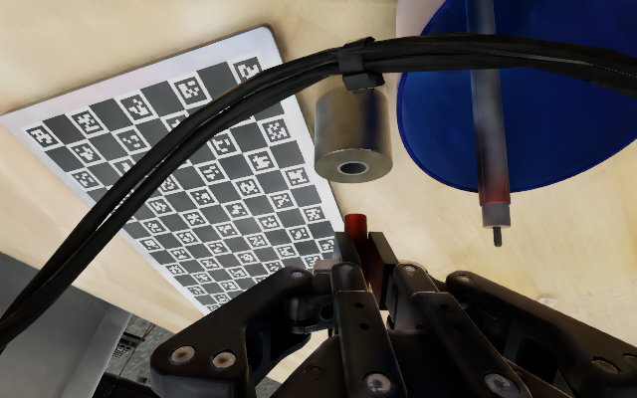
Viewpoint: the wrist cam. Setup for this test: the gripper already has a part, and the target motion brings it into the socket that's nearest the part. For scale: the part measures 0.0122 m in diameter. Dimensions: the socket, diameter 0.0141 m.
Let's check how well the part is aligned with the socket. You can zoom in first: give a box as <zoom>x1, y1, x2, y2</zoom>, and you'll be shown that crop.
<zoom>290, 150, 430, 290</zoom>
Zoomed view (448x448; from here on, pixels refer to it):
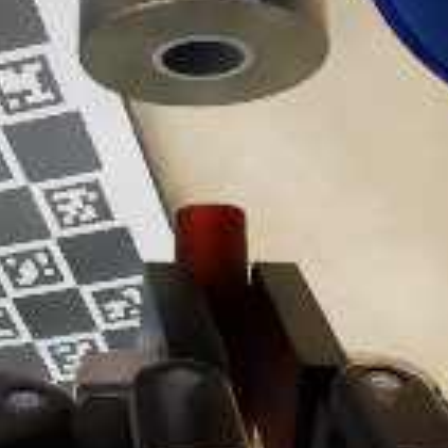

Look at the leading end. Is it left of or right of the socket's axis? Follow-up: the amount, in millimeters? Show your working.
Leading end at (209, 212), socket at (202, 59)
Gap along the axis ≈ 25.7 mm
Pushed straight in, it lands at (205, 70)
Its miss has a component of 3.0 px right
Scale that way ≈ 5.81 px/mm
Offset = 3.0 / 5.81 = 0.5 mm
Final answer: Right, 0.5 mm

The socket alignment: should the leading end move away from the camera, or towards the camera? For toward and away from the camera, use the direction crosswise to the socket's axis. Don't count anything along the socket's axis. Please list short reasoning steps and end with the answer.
Leading end at (209, 212), socket at (202, 59)
Gap along the axis ≈ 25.7 mm
Pushed straight in, it lands at (205, 70)
Its miss has a component of 12.0 px away from the camera
Scale that way ≈ 2.48 px/mm
Offset = 12.0 / 2.48 = 4.8 mm
Final answer: Towards

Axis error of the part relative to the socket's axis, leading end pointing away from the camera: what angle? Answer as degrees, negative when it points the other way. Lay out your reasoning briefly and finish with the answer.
If it were straight, the part would be seen about 73° from end-on
It's seen about 74° from end-on
Its tail end leans 74 - 73 = 1° away from the camera, so its leading end points towards the camera
Final answer: -1

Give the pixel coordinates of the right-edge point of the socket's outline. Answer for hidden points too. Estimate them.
(244, 57)

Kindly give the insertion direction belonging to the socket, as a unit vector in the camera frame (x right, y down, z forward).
[0.01, -0.94, 0.35]

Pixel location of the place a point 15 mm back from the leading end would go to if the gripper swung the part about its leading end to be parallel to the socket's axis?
(211, 301)
